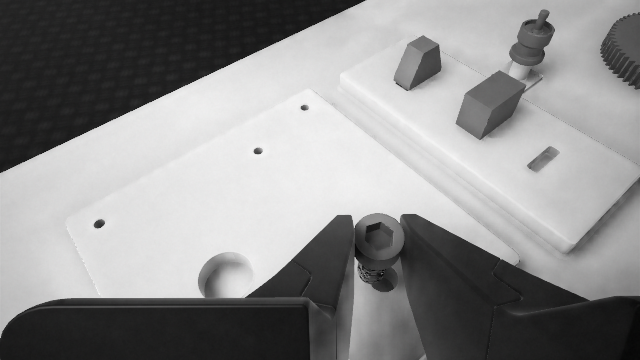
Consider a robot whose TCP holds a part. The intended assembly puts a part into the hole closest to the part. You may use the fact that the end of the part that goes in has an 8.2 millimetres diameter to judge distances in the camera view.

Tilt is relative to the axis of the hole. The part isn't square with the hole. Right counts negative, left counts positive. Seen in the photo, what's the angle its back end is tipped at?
-2°
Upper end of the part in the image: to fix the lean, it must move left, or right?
left
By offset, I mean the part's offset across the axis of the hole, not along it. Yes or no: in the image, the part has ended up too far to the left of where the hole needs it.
Yes
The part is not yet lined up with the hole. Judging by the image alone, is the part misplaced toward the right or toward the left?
Toward the left
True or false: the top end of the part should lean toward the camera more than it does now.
False
